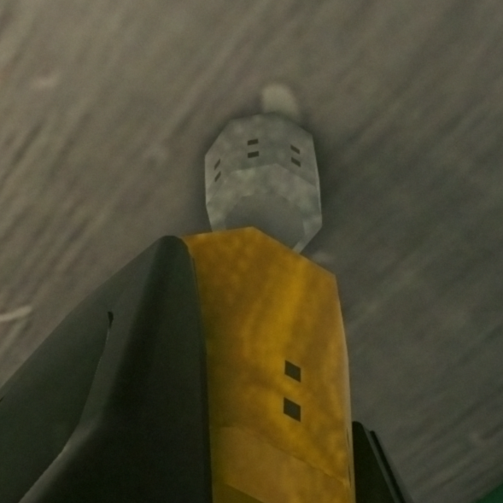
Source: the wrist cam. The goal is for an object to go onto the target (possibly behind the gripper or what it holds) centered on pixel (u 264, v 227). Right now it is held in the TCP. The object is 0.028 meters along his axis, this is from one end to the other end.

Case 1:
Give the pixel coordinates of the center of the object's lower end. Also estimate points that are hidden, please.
[228, 323]
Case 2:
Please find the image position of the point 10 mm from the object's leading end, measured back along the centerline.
[221, 388]
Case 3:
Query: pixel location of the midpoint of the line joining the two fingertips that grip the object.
[185, 423]
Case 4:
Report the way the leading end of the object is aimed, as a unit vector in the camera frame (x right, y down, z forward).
[0.13, -0.54, 0.83]
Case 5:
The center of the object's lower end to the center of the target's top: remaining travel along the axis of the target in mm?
20.0 mm
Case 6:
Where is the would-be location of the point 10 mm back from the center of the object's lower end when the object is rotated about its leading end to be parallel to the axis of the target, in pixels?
[226, 385]
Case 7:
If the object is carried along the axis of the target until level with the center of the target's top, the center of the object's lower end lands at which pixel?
[232, 234]
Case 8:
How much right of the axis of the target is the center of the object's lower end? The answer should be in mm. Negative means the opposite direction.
-4.5
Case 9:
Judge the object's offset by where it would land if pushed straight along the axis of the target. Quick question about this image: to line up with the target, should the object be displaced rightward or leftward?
It should be displaced rightward.
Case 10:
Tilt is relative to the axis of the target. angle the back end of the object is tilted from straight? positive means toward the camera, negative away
-3°
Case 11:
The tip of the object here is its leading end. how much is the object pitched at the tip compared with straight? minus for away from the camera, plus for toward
+3°
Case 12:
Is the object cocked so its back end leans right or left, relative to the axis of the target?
Left
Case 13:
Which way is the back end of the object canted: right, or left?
It's canted left.
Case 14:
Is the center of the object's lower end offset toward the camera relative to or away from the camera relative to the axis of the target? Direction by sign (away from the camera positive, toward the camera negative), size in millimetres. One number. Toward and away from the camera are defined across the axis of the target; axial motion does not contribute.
1.1
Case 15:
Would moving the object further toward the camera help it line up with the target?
Yes
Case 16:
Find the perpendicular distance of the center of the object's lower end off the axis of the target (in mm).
4.6
